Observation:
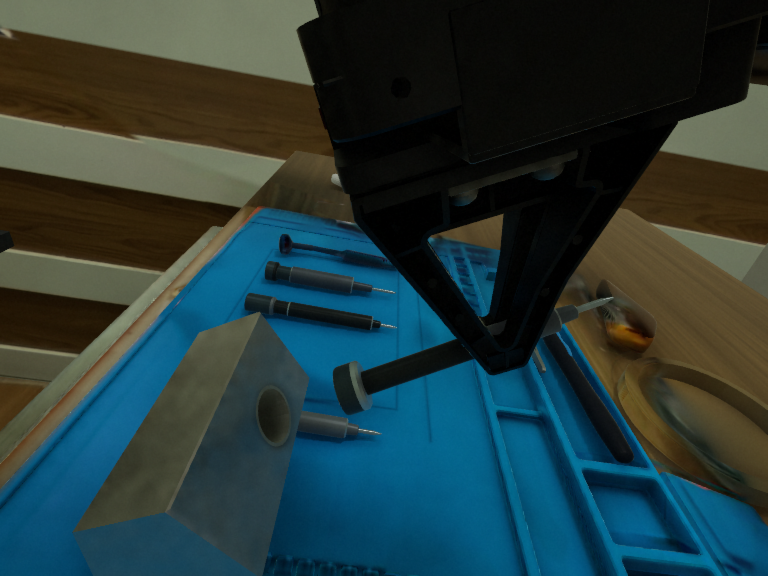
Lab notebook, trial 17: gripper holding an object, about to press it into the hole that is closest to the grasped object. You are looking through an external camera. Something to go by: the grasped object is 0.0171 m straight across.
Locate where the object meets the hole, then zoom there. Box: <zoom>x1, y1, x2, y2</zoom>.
<zoom>250, 220, 580, 550</zoom>
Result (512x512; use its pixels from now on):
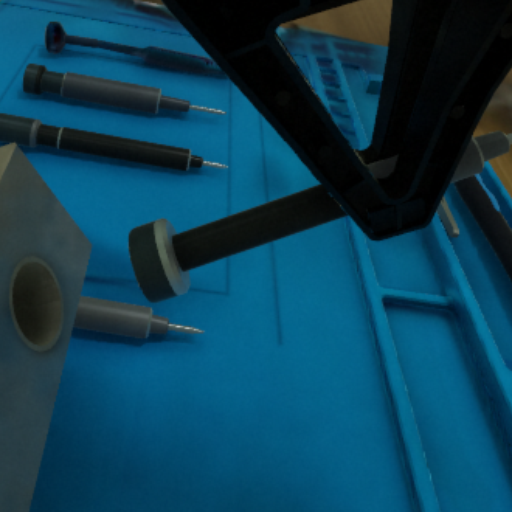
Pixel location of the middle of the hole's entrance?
[38, 302]
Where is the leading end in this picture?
[140, 266]
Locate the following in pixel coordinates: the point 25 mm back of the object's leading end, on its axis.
[245, 230]
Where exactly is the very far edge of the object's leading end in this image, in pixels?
[149, 264]
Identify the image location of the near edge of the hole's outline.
[13, 309]
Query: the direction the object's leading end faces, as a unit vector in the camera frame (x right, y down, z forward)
[-0.94, 0.34, 0.04]
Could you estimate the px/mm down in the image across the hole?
4.6
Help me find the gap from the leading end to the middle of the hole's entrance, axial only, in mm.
24.2
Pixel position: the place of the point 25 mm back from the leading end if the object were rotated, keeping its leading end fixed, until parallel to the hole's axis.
[245, 237]
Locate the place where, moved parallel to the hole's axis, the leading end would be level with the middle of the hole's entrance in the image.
[48, 292]
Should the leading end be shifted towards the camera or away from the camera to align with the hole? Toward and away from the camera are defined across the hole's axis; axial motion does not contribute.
towards
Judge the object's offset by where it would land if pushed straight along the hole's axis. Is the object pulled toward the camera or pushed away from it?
pushed
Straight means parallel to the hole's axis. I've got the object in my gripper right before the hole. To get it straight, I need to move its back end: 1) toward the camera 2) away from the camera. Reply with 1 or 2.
1
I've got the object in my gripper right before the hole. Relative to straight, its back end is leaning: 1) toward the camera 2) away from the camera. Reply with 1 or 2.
2
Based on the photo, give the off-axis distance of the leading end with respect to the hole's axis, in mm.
5.0
